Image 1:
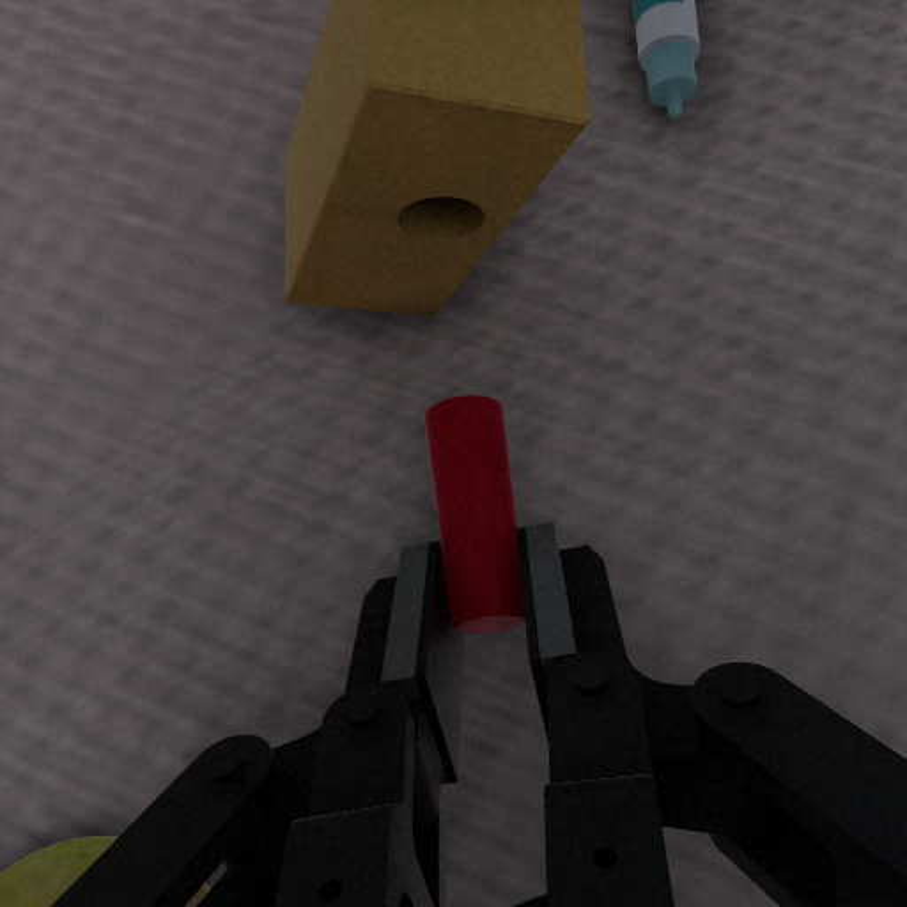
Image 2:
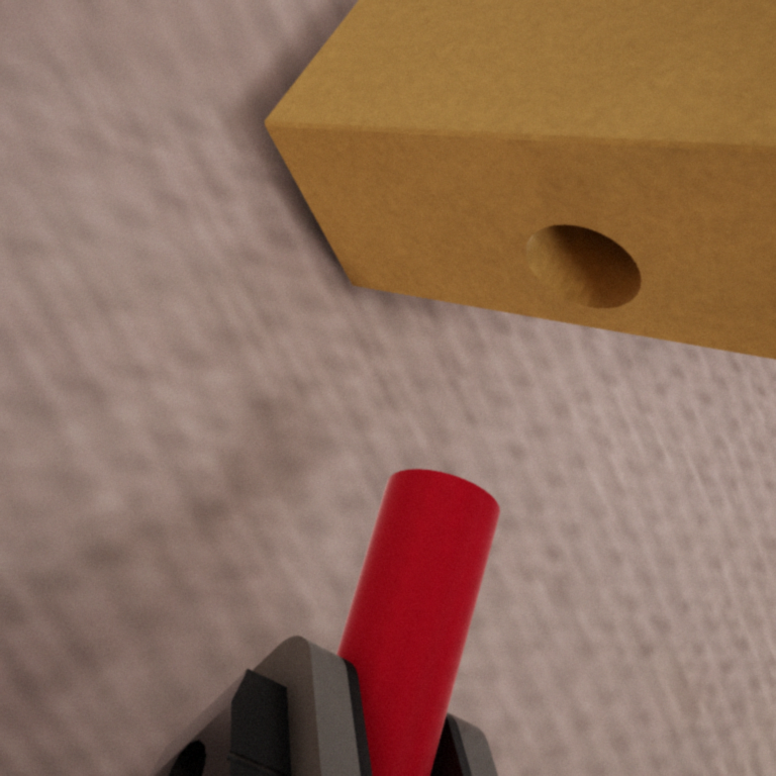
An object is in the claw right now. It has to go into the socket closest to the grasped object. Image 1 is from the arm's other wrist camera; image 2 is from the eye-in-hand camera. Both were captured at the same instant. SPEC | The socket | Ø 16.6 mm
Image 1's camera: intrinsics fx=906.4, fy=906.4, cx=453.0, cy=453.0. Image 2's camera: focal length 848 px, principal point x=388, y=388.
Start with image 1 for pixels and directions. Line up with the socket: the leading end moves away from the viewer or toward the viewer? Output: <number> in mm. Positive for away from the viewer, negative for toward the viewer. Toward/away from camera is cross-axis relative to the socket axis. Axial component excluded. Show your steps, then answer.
Image 1: leading end at x=463, y=414, socket at x=441, y=219
Image 2: leading end at x=442, y=498, socket at x=581, y=268
Let g be the gap along the axis, d the offset away from image 1's camera, and s the offset to the right in image 1
s ≈ 2.7 mm
In image 1 it looks 35.8 mm out along the axis: 0.88 g + 0.48 d = 35.8
In image 2 it looks -2.8 mm across the axis (right is positive): -0.69 d + 0.72 s = -2.8
Solving: g = 36.9 mm, d = 6.9 mm
So: -6.9
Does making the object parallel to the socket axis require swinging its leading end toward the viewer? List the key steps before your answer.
If it were straight, the object would be seen about 74° from end-on
It's seen about 63° from end-on
Its back end leans 74 - 63 = 11° toward the viewer, so its leading end points away from the viewer
So: Yes
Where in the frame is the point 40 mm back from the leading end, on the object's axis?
x=490, y=623
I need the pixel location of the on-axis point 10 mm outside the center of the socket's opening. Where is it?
x=443, y=267
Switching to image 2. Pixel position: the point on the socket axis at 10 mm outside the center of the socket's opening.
x=554, y=323
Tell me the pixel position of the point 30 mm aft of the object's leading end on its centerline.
x=376, y=737
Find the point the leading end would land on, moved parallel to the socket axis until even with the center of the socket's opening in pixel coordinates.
x=551, y=286
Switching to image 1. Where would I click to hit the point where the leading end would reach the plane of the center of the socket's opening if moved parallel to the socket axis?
x=455, y=235
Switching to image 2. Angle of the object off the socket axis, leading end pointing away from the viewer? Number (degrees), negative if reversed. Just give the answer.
+5
